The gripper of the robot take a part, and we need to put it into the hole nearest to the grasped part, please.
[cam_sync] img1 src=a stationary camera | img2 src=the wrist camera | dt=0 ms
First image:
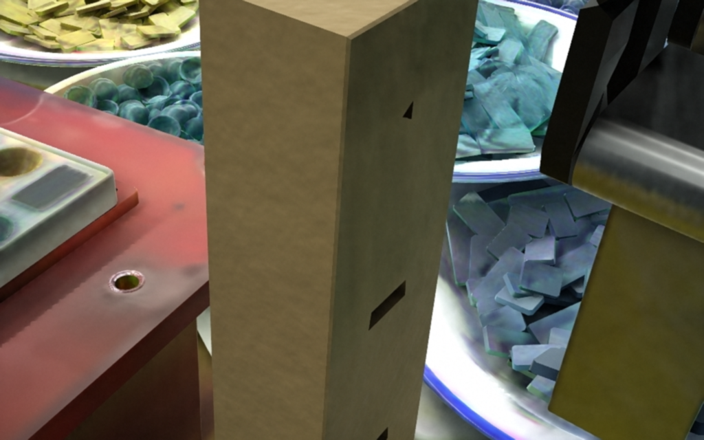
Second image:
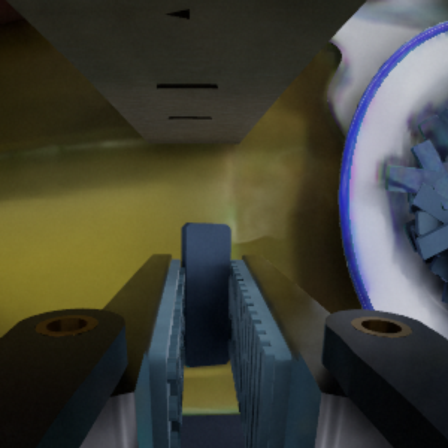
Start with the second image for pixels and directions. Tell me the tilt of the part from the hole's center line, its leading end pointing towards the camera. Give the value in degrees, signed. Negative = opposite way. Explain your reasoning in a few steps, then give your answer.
If it were straight, the part would be seen about 93° from end-on
It's seen about 86° from end-on
Its rear end leans 93 - 86 = 7° towards the camera, so its leading end points away from the camera
Final answer: -7
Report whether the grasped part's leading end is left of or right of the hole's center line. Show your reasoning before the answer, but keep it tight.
Leading end at [207, 222], hole at [187, 86]
Gap along the axis ≈ 32.7 mm
Pushed straight in, it lands at [209, 86]
Its miss has a component of 22.0 px right
Scale that way ≈ 4.36 px/mm
Offset = 22.0 / 4.36 = 5.0 mm
Final answer: Right
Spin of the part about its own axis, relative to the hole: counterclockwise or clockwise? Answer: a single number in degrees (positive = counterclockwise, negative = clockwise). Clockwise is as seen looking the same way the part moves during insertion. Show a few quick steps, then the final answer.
Across its leading end, its midline runs from [183, 222] to [230, 223]
Matched to the hole, that would run from [181, 222] to [232, 223]
So it's rolled about 21° clockwise
Final answer: -21
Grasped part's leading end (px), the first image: [539, 357]
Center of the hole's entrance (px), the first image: [388, 304]
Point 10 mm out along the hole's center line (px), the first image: [428, 324]
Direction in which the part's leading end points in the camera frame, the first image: [-0.83, -0.27, 0.49]
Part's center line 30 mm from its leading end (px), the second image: [206, 348]
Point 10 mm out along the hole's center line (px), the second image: [186, 127]
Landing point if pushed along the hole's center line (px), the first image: [400, 291]
